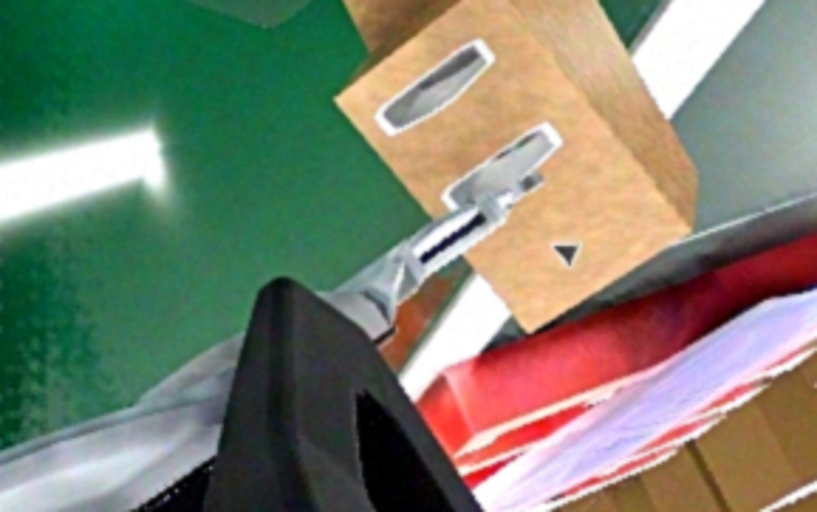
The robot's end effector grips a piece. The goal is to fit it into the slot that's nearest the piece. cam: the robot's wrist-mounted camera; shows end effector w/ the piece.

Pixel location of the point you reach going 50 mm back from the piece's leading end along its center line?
(426, 250)

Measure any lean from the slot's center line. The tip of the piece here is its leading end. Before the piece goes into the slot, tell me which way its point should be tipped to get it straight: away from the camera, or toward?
Toward

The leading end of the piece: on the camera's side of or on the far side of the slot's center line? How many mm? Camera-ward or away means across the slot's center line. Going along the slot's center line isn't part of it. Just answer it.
Far side, 2.2 mm

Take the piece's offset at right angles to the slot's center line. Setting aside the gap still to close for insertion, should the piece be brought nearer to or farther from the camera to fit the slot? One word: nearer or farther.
nearer

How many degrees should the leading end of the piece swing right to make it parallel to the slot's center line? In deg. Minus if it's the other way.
-10

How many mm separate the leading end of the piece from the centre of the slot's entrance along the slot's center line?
9.9 mm

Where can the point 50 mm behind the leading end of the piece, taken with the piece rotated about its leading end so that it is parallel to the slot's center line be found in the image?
(452, 328)

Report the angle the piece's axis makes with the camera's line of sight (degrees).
16 degrees

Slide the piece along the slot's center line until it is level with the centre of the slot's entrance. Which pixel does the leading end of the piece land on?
(509, 186)

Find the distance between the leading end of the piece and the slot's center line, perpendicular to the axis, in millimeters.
3.2 mm
